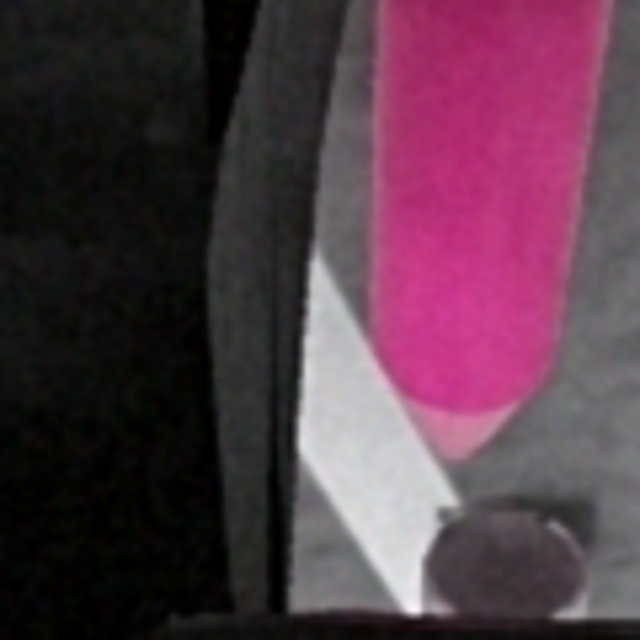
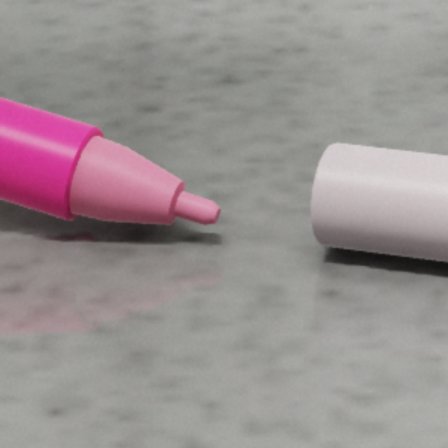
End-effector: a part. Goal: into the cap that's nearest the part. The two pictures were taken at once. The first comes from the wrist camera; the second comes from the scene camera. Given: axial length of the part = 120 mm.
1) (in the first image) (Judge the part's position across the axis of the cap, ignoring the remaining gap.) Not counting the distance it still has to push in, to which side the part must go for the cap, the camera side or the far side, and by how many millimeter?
To the camera side, 2.6 mm.
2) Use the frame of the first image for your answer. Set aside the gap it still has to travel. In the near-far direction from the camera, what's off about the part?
It's too far from the camera.
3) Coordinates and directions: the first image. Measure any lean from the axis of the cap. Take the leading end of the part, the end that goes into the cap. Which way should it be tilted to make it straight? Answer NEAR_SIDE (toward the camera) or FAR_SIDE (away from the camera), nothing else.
NEAR_SIDE
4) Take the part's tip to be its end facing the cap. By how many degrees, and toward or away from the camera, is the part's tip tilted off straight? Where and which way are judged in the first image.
12 degrees, away from the camera.
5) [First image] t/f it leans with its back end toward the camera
true
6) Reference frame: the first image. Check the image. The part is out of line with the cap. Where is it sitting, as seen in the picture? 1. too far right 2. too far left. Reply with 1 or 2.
2
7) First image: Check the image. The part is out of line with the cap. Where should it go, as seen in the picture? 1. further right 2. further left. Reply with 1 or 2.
1
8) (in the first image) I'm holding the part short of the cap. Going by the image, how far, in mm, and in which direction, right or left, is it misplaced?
5.6 mm, left
